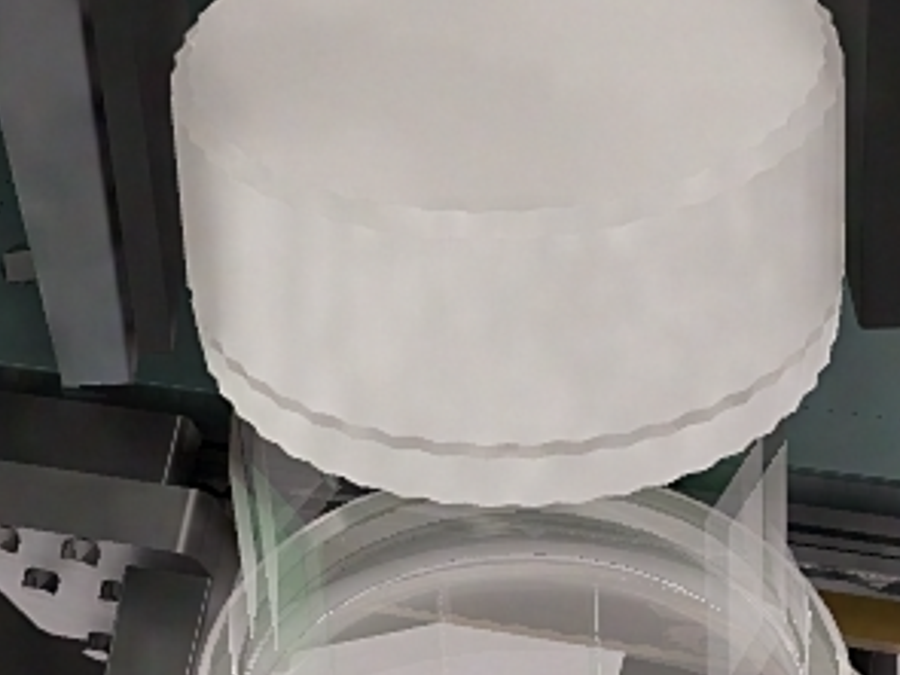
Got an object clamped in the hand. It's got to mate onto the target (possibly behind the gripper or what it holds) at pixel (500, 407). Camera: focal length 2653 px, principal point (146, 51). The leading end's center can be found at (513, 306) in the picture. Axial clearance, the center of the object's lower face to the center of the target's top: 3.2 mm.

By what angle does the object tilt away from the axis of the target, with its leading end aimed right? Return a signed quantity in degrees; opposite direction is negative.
-1
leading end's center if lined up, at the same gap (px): (497, 364)

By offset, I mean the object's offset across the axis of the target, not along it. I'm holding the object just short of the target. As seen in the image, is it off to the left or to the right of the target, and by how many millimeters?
To the right, 1.1 mm

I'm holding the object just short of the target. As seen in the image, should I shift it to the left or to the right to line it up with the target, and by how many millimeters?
To the left, 1.1 mm
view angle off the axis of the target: 51 degrees
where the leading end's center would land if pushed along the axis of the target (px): (515, 348)

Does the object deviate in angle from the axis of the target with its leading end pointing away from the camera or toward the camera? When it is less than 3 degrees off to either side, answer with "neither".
neither
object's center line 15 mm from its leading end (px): (503, 92)
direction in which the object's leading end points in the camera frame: [0.11, 0.87, 0.48]

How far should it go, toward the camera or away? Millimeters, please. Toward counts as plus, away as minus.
+5.7 mm

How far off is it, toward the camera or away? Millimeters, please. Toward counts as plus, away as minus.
-5.7 mm
